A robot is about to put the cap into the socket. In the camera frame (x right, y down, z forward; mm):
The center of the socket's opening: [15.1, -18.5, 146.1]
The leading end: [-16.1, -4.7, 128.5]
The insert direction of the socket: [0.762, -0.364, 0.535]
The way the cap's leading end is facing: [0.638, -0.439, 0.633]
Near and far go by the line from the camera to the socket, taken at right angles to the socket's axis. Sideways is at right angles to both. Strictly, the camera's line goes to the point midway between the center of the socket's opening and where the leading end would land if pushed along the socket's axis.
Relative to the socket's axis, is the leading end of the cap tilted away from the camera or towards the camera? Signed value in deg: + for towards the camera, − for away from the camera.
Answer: -8
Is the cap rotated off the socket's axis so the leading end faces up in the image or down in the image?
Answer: Up
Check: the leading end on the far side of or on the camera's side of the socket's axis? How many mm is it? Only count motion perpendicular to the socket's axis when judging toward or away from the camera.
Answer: 3 mm to the far side
